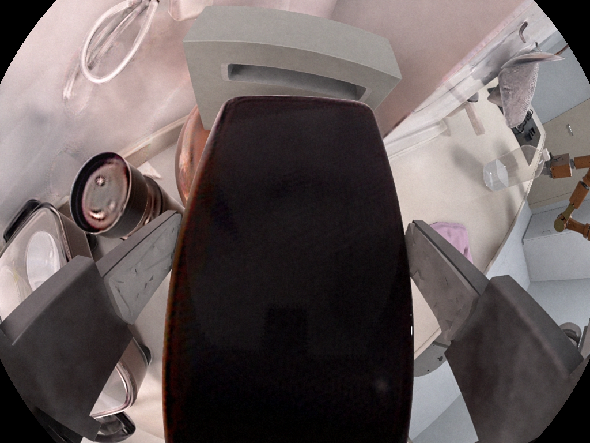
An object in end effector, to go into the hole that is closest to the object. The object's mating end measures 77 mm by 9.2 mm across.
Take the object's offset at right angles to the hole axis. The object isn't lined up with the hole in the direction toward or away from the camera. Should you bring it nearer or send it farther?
Farther
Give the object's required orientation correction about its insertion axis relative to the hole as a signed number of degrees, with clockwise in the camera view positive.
11°
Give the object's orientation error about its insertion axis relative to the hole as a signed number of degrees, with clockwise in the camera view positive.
-11°
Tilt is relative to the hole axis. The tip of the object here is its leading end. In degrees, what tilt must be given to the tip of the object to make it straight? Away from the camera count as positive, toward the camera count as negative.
-15°
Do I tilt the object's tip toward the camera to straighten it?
Yes.
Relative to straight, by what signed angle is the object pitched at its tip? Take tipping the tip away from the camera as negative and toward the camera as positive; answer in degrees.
-15°
